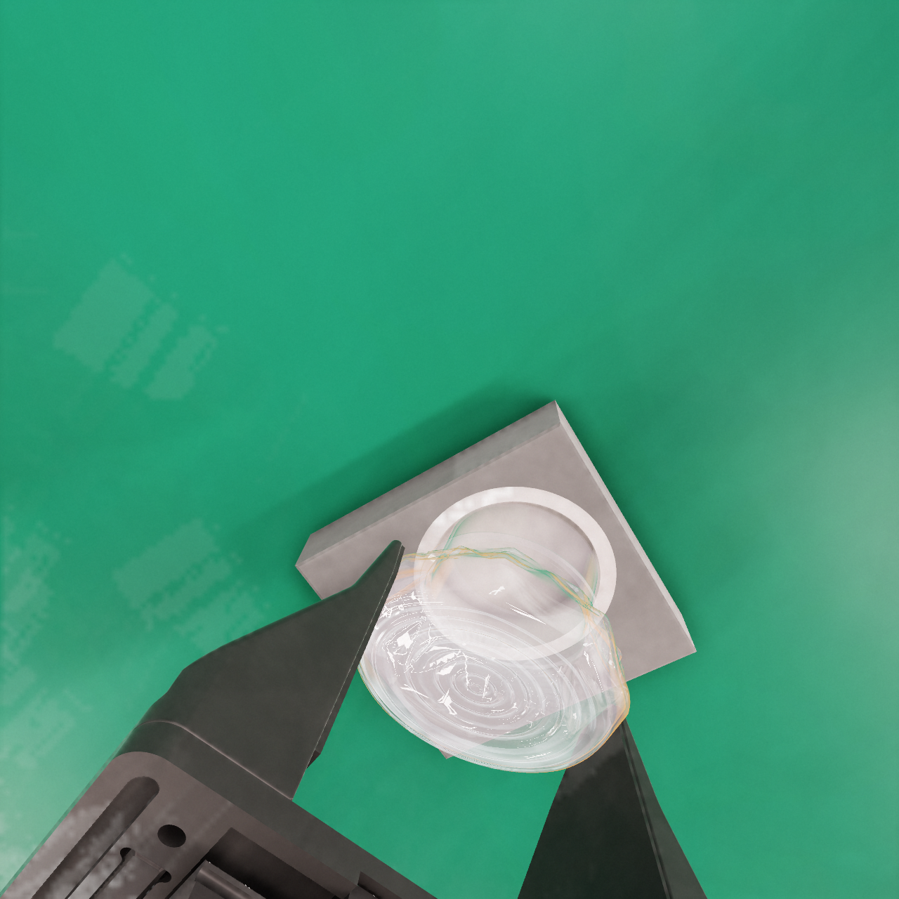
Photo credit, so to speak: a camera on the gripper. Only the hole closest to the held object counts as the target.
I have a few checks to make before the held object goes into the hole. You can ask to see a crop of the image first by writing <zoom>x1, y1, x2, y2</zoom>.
<zoom>360, 360, 810, 810</zoom>
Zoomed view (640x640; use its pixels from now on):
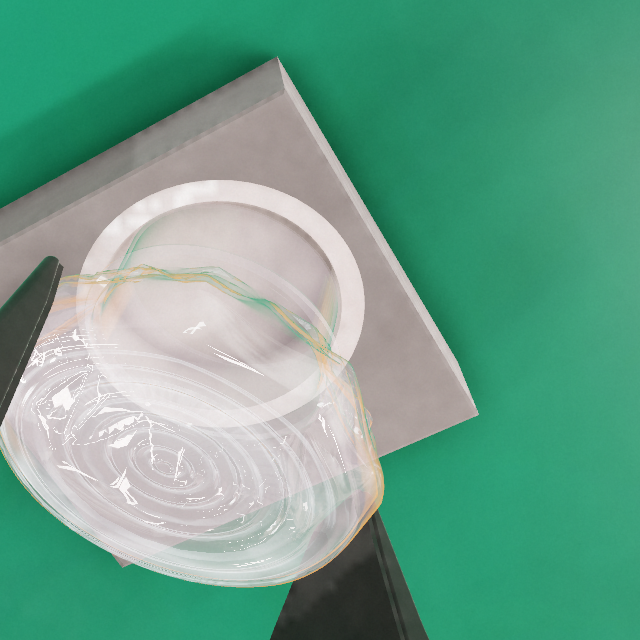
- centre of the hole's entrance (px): [218, 310]
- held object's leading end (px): [229, 289]
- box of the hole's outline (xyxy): [98, 201, 341, 409]
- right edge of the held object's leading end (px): [340, 307]
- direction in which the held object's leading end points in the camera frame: [0.32, -0.56, 0.77]
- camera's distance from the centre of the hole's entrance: 21.0 cm
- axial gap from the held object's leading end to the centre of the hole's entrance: 9.5 mm
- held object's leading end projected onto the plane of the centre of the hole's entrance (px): [227, 264]
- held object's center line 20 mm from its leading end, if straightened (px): [232, 350]

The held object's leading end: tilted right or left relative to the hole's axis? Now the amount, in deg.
16 deg right

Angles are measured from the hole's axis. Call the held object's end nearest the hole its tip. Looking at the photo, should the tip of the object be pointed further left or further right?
It should be pointed further left.

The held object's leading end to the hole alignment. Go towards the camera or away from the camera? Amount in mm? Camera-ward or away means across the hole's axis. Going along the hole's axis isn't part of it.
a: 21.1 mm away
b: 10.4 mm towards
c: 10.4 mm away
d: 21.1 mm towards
c

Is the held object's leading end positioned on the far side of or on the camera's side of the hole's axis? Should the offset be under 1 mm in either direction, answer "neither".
camera's side

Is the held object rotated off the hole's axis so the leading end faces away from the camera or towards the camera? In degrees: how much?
12 deg towards
